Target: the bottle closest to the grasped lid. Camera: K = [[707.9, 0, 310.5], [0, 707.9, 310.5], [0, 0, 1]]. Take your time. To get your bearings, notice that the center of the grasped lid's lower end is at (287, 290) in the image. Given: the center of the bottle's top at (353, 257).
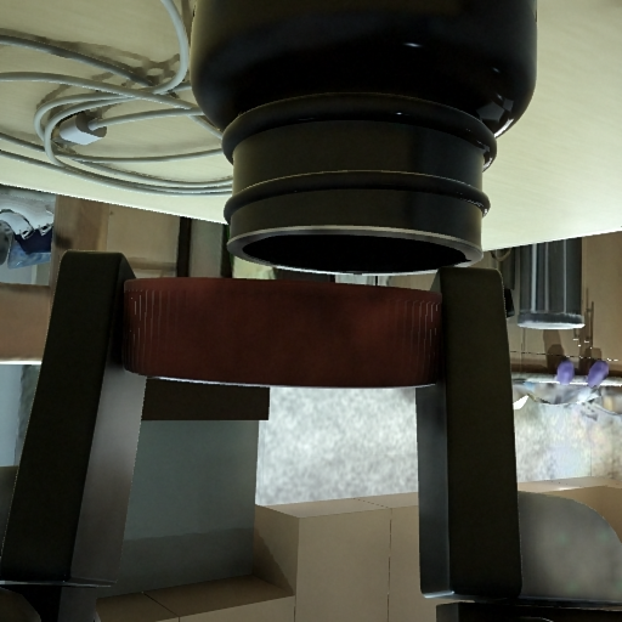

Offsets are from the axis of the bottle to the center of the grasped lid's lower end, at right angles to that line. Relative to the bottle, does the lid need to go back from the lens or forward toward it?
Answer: Back from the lens, 5.5 mm.

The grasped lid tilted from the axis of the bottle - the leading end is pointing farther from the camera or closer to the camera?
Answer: closer

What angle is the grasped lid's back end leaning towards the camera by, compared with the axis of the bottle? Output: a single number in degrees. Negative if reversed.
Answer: -4

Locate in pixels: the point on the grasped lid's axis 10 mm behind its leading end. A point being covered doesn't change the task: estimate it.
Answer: (284, 367)

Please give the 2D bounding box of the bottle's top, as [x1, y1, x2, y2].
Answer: [227, 231, 483, 275]

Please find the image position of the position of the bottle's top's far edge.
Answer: (347, 275)

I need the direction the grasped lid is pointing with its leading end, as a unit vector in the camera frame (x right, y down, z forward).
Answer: [0.04, -1.00, 0.02]

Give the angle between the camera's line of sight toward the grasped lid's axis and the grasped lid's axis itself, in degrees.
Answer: 87

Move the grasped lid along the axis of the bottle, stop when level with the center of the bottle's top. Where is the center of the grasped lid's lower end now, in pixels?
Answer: (289, 247)

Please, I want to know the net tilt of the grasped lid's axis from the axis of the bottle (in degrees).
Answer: 4
